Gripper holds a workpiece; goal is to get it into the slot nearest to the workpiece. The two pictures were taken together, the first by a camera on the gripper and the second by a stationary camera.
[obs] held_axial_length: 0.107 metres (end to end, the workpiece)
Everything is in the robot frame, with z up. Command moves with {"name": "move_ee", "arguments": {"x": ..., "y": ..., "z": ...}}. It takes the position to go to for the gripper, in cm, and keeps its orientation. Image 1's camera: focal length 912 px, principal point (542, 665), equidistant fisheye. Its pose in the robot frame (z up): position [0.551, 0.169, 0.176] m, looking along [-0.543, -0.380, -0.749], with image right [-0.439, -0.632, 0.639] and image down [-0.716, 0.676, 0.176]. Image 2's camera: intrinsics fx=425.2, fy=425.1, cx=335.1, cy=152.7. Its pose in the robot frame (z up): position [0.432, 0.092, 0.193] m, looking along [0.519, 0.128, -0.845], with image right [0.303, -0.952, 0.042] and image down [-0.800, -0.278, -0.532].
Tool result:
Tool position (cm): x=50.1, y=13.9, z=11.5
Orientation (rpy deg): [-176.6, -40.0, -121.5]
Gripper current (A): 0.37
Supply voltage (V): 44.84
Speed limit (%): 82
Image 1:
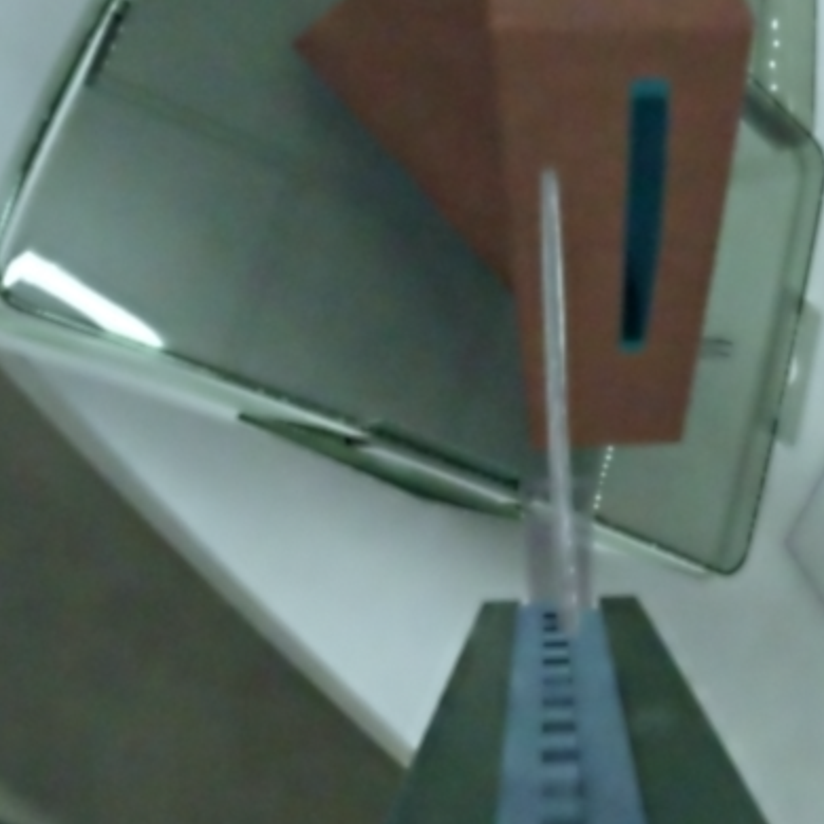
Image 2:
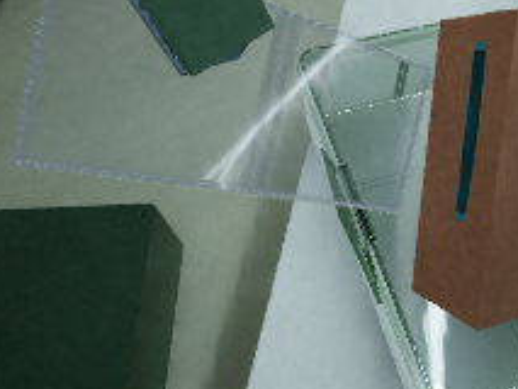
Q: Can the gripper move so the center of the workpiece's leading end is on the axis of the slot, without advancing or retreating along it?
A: {"name": "move_ee", "arguments": {"x": 49.9, "y": 13.1, "z": 12.6}}
